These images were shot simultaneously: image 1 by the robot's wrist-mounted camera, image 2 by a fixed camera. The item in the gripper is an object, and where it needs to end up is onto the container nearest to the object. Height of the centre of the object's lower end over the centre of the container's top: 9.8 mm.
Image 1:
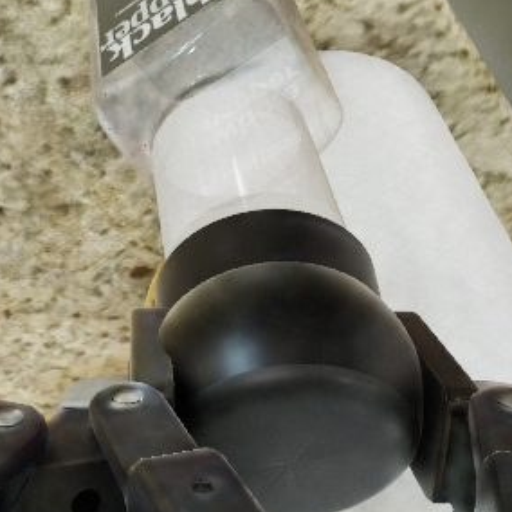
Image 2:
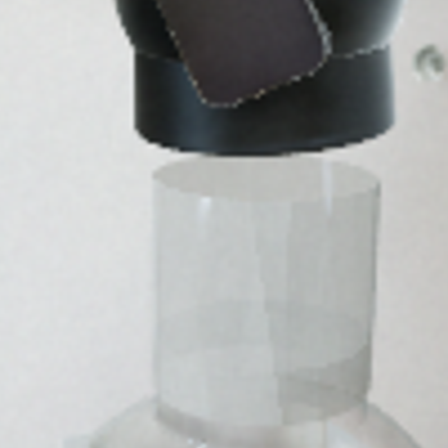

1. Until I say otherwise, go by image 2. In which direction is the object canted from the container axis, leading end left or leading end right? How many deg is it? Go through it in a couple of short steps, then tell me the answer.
Leading end at (265, 123)
10 mm back along its center line: (263, 69)
If it were straight, that would be at (267, 68)
The difference has a component of 3.3 px left
At about 5.54 px/mm, that's 3.3 / 5.54 = 0.6 mm
Its back end leans asin(0.6 / 10) = 3° that way, so its leading end points right
=> Right, 3°
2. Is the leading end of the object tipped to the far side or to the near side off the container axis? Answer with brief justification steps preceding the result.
If it were straight, the object would be seen about 81° from end-on
It's seen about 76° from end-on
Its back end leans 81 - 76 = 5° to the near side, so its leading end points to the far side
=> Far side
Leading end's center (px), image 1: (264, 293)
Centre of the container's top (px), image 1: (258, 261)
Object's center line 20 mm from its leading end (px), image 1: (274, 363)
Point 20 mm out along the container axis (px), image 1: (275, 329)
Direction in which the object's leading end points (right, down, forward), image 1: [0.01, -0.65, 0.76]
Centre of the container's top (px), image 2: (266, 175)
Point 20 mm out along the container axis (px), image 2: (268, 67)
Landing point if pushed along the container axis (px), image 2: (264, 175)
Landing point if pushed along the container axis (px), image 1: (256, 261)
